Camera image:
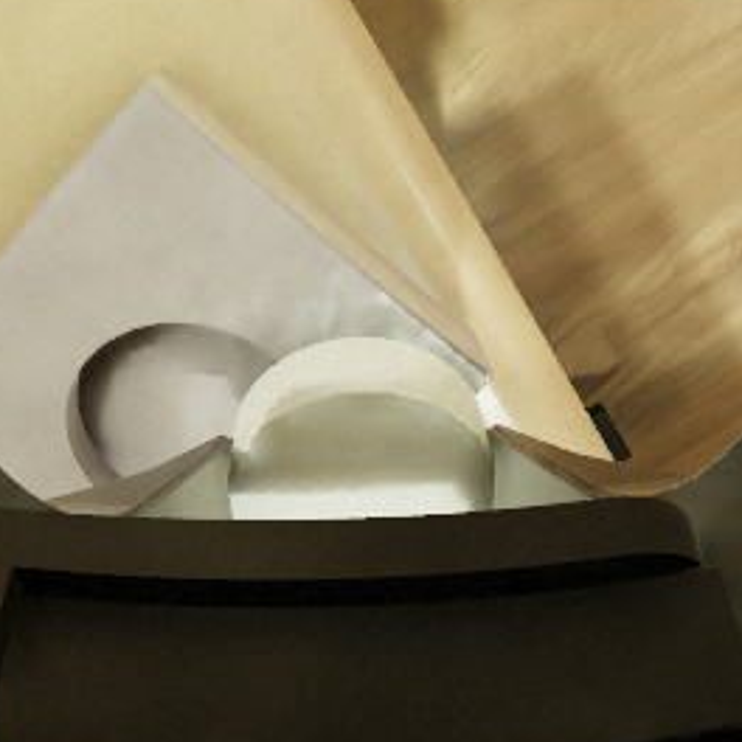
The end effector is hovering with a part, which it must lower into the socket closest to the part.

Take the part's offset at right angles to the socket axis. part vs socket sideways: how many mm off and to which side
31.6 mm, right
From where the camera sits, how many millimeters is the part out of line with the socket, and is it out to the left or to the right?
31.6 mm, to the right
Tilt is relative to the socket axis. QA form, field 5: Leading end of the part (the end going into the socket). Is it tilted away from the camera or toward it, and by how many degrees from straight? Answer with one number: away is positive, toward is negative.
-5°
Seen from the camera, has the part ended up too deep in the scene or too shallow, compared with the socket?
Too shallow
